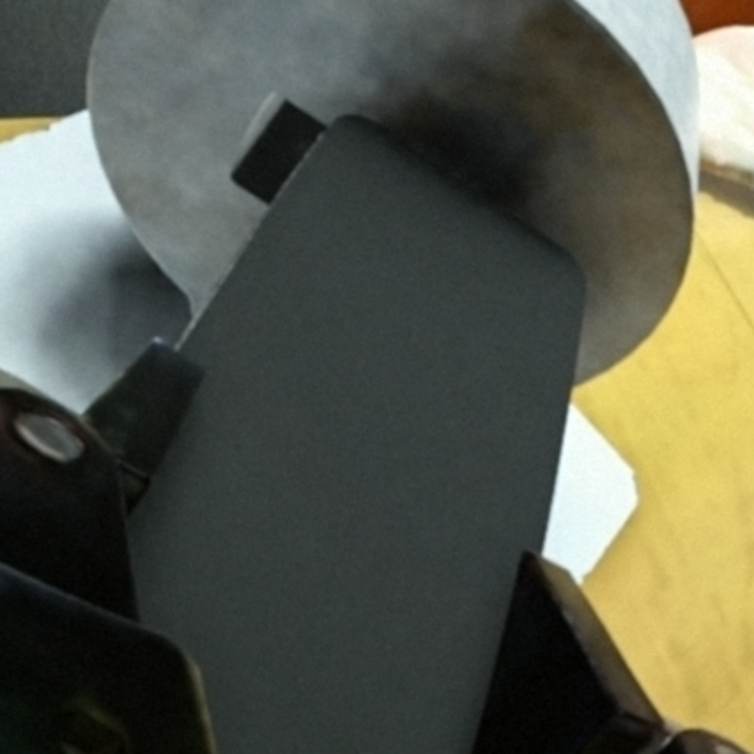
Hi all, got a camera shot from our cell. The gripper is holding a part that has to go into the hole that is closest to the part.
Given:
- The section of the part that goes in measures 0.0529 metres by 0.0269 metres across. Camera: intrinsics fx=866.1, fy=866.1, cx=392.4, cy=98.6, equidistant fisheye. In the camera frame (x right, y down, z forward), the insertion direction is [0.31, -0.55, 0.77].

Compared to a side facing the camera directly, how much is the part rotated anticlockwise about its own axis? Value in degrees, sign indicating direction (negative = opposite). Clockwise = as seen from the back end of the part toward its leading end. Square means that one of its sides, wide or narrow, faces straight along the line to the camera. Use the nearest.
-15
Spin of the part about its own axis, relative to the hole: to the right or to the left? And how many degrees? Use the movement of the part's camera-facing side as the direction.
right, 1°
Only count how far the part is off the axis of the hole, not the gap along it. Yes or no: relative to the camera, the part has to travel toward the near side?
No
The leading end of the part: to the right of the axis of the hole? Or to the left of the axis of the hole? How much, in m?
right, 0.0137 m
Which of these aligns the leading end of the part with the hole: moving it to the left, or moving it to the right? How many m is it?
left, 0.0137 m
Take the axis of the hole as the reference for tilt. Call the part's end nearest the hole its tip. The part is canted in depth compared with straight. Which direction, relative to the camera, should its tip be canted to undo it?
Toward the camera
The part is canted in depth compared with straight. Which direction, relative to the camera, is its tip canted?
Away from the camera
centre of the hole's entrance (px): [361, 210]
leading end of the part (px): [433, 229]
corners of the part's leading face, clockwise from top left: [358, 106], [581, 255], [497, 335], [292, 202]
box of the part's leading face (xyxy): [292, 106, 581, 335]
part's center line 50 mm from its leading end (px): [347, 445]
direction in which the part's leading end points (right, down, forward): [0.27, -0.47, 0.84]
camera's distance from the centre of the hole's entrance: 17.0 cm
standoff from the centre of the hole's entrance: 0.0092 m
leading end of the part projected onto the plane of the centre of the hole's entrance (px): [446, 196]
